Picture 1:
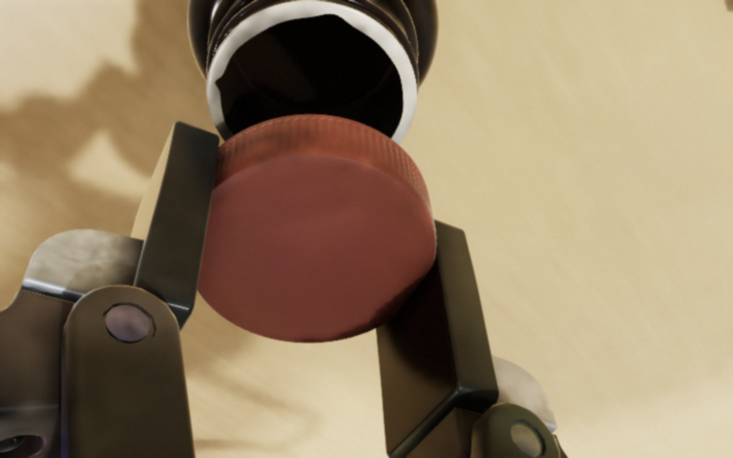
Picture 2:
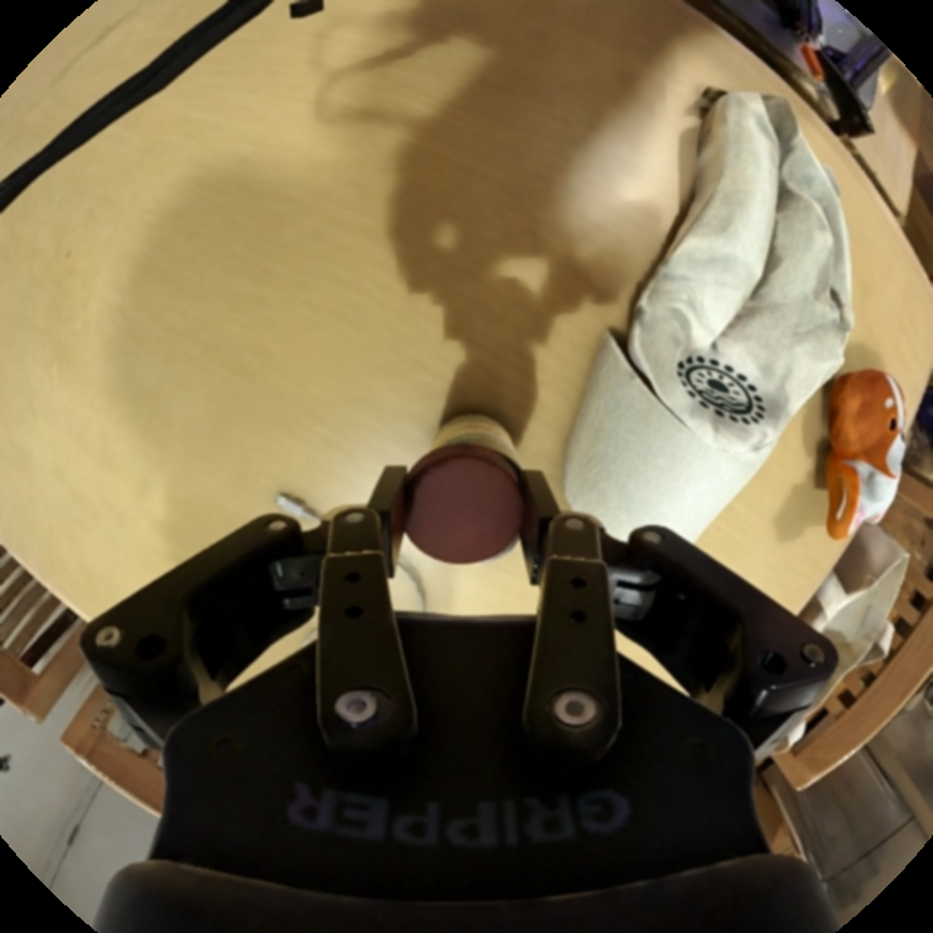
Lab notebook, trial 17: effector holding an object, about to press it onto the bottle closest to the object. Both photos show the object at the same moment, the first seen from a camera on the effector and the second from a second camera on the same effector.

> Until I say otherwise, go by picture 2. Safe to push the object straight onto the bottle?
No. Tilt the object's back end 4 deg nearer to the camera, pivoting on its leading end. Shift the object 5.7 mm to the right and 16.2 mm further from the camera. Then slide it straight on.
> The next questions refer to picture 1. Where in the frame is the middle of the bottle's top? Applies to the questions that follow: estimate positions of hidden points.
(312, 101)
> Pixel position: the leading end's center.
(311, 217)
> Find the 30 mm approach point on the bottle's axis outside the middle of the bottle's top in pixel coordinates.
(309, 221)
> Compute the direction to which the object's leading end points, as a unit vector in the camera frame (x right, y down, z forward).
[-0.07, -0.63, 0.78]
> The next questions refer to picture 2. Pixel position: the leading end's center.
(461, 499)
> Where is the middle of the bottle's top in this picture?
(479, 526)
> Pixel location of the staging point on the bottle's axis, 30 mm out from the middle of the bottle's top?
(483, 571)
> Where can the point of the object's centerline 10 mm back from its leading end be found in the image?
(461, 514)
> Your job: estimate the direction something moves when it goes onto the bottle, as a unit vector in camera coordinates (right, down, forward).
[-0.02, -0.35, 0.94]
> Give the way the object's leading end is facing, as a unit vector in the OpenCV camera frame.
[-0.02, -0.41, 0.91]
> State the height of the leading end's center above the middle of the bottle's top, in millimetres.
9.7 mm
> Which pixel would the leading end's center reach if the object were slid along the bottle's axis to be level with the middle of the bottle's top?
(461, 488)
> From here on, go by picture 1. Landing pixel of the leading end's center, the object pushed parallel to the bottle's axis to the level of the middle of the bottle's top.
(312, 182)
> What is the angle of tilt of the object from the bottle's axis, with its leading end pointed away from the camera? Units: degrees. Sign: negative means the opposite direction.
3
